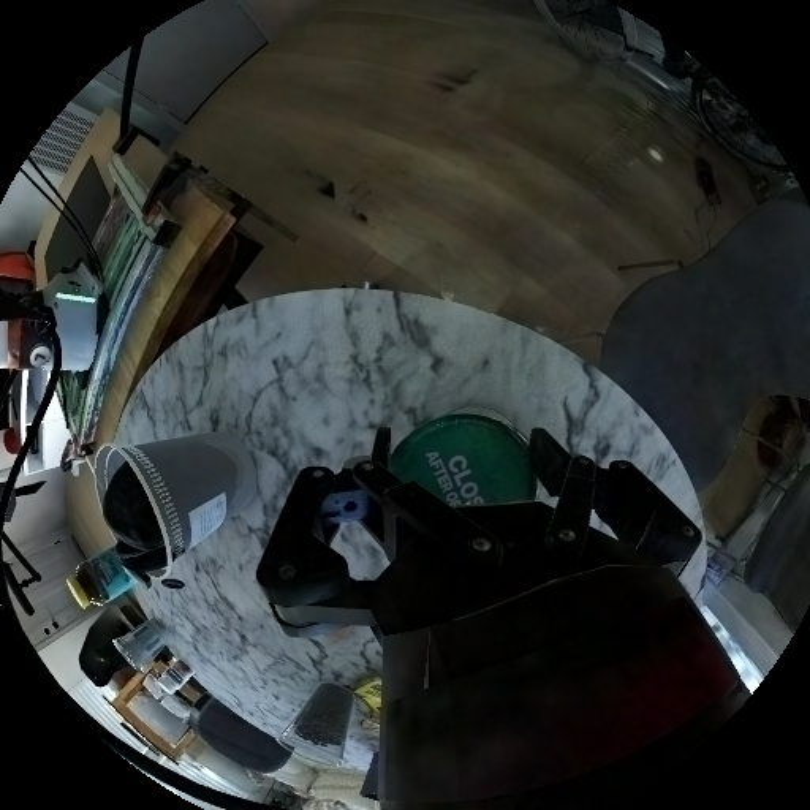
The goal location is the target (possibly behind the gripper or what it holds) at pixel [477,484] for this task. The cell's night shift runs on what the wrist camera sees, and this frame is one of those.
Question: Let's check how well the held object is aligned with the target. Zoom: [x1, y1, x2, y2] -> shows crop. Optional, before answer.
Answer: [310, 350, 580, 620]
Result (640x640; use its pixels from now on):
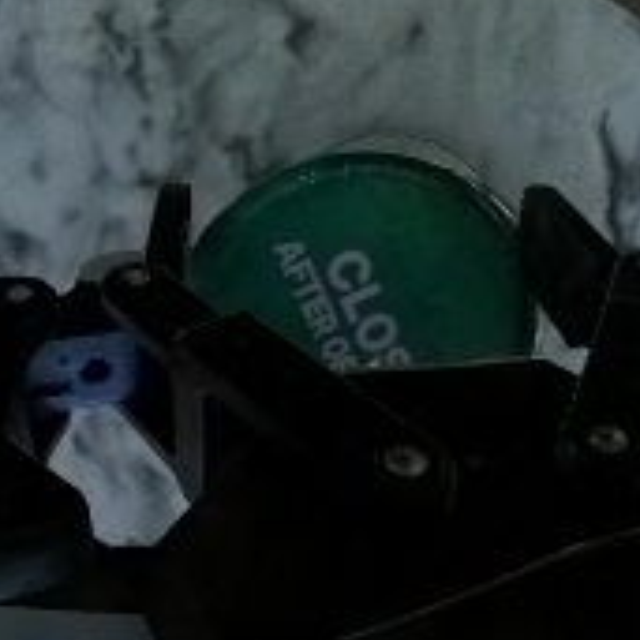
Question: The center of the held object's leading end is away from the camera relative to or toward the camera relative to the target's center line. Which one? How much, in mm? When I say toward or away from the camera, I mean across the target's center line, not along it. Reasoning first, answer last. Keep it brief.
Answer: Leading end at (355, 334), target at (395, 319)
Gap along the axis ≈ 22.7 mm
Pushed straight on, it lands at (356, 301)
Its miss has a component of 20.1 px toward the camera
Scale that way ≈ 3.5 px/mm
Offset = 20.1 / 3.5 = 5.7 mm
Answer: Toward, 5.7 mm
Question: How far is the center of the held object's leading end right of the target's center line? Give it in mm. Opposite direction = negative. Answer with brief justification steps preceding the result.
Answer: Leading end at (355, 334), target at (395, 319)
Gap along the axis ≈ 22.7 mm
Pushed straight on, it lands at (356, 301)
Its miss has a component of 38.8 px left
Scale that way ≈ 3.76 px/mm
Offset = 38.8 / 3.76 = 10.3 mm
Answer: -10.3
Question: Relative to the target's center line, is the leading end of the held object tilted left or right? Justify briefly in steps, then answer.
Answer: Leading end at (355, 334)
10 mm back along its center line: (363, 348)
If it were straight, that would be at (354, 351)
The difference has a component of 8.5 px right
At about 4.48 px/mm, that's 8.5 / 4.48 = 1.9 mm
Its tail end leans asin(1.9 / 10) = 11° that way, so its leading end points left
Answer: Left
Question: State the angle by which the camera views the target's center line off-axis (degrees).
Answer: 21 deg
